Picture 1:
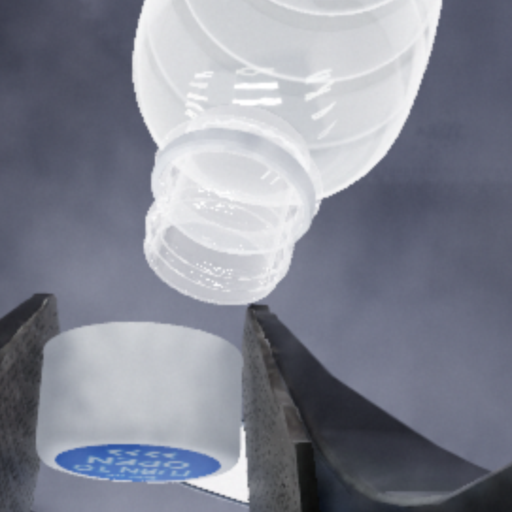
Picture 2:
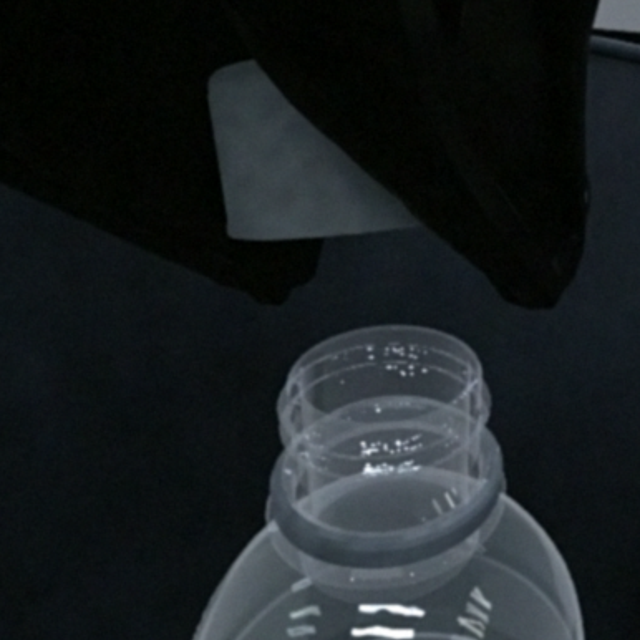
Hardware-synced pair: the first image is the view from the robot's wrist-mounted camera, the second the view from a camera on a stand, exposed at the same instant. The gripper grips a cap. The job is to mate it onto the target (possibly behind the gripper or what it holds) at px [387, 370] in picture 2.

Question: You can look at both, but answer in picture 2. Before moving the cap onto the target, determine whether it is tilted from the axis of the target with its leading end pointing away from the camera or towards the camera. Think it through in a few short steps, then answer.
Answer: If it were straight, the cap would be seen about 68° from end-on
It's seen about 85° from end-on
Its rear end leans 85 - 68 = 17° away from the camera, so its leading end points towards the camera
So: Towards

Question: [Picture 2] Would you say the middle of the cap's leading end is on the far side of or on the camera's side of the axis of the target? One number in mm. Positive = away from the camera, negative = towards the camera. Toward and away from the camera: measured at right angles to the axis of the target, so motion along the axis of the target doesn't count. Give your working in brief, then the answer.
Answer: Picture 2: leading end at (384, 215), target at (387, 370)
Picture 1: leading end at (142, 358), target at (209, 264)
Let g be the gap along the axis, d the offset away from picture 2's camera, and s the offset to the right in picture 2
s ≈ 0.3 mm
In picture 2 it looks 16.9 mm out along the axis: 0.83 g + 0.55 d = 16.9
In picture 1 it looks -5.5 mm across the axis (right is positive): 0.65 d - 0.76 s = -5.5
Solving: g = 25.7 mm, d = -8.1 mm
So: -8.1

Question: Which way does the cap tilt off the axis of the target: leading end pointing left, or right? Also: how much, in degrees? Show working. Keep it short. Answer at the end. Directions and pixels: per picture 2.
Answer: Leading end at (384, 215)
10 mm back along its center line: (371, 124)
If it were straight, that would be at (380, 127)
The difference has a component of 9.3 px left
At about 9.82 px/mm, that's 9.3 / 9.82 = 0.9 mm
Its rear end leans asin(0.9 / 10) = 5° that way, so its leading end points right
So: Right, 5°

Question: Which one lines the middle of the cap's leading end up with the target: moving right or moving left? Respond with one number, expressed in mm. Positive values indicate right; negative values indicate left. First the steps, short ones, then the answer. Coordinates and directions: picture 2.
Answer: Leading end at (384, 215), target at (387, 370)
Gap along the axis ≈ 25.6 mm
Pushed straight on, it lands at (391, 406)
Its miss has a component of 2.8 px right
Scale that way ≈ 8.14 px/mm
Offset = 2.8 / 8.14 = 0.3 mm
So: -0.3

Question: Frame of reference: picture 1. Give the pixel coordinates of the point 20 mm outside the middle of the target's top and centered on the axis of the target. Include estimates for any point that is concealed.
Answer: (180, 357)

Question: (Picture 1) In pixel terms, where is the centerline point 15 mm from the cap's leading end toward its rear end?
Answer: (138, 454)

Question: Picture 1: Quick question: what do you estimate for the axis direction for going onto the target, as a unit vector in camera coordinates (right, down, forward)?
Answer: [0.27, -0.77, 0.58]

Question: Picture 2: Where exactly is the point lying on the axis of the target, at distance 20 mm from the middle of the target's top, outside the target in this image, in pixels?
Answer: (382, 232)

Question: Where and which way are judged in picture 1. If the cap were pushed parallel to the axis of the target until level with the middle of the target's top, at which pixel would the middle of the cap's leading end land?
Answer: (185, 236)

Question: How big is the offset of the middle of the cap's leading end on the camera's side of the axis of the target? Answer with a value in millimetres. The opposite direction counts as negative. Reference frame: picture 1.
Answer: +5.8

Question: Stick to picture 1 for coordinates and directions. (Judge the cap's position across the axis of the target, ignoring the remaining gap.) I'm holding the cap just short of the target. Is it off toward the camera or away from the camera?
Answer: It's off toward the camera.
